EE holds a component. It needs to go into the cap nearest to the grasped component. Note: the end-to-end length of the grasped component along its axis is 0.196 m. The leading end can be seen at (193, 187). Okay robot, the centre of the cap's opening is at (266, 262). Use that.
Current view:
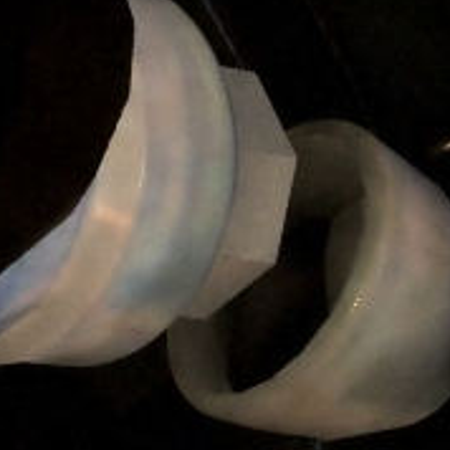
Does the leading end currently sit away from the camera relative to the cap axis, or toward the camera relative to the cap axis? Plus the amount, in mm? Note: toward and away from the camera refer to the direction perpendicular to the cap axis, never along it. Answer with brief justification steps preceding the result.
Leading end at (193, 187), cap at (266, 262)
Gap along the axis ≈ 8.5 mm
Pushed straight in, it lands at (264, 222)
Its miss has a component of 20.3 px away from the camera
Scale that way ≈ 5.44 px/mm
Offset = 20.3 / 5.44 = 3.7 mm
Final answer: Away, 3.7 mm
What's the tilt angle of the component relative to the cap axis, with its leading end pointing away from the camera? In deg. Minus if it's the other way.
18
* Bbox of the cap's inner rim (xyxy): [176, 134, 365, 393]
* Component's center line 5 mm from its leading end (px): (155, 181)
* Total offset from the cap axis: 5.2 mm
